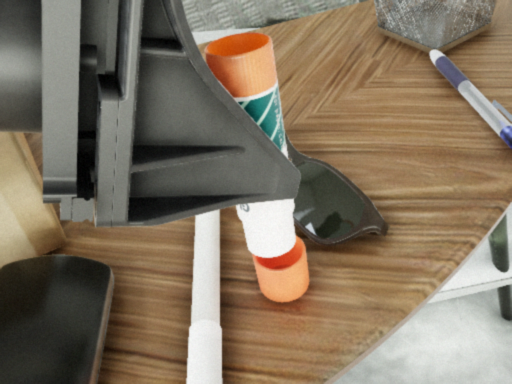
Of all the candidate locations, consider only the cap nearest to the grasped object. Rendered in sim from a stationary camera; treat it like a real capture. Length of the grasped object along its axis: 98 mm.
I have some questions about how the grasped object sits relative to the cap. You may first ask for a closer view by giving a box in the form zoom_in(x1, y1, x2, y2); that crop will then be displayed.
zoom_in(130, 80, 400, 350)
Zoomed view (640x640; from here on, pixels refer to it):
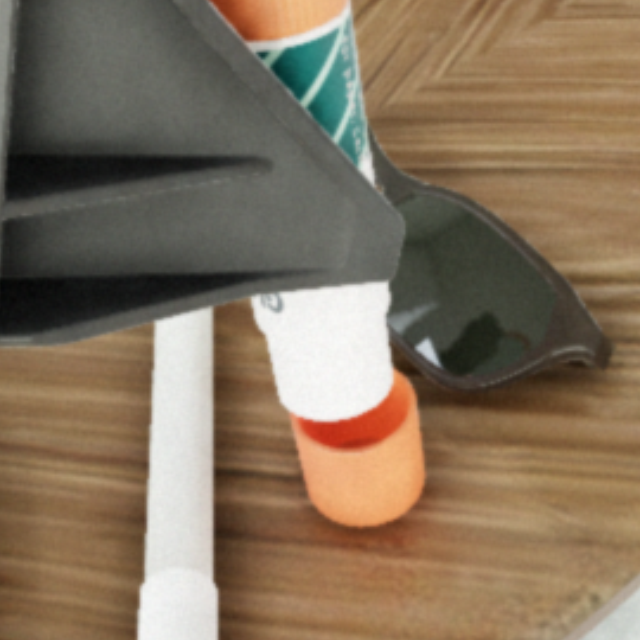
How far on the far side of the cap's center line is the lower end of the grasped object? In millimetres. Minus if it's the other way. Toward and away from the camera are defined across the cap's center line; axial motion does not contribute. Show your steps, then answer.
Lower end at x=335, y=382, cap at x=352, y=405
Gap along the axis ≈ 10.7 mm
Pushed straight in, it lands at x=342, y=418
Its miss has a component of 11.1 px closer to the camera
Scale that way ≈ 3.51 px/mm
Offset = 11.1 / 3.51 = 3.2 mm
Final answer: -3.2
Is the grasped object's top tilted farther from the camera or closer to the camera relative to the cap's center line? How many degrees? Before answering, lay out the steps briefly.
Lower end at x=335, y=382
50 mm back along its center line: x=298, y=168
If it were straight, that would be at x=298, y=188
The difference has a component of 21.0 px farther from the camera
At about 3.3 px/mm, that's 21.0 / 3.3 = 6.4 mm
Its top leans asin(6.4 / 50) = 7° that way, so its lower end points closer to the camera
Final answer: 7° farther
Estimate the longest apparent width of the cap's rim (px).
114
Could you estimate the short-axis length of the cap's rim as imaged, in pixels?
82
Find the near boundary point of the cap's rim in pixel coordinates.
x=360, y=448
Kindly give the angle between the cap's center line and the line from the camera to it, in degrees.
43
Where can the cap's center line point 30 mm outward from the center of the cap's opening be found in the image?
x=333, y=300
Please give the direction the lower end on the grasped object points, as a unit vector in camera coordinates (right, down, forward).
[0.15, 0.83, 0.54]
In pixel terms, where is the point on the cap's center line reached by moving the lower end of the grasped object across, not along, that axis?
x=346, y=369
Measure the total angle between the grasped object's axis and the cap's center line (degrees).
7
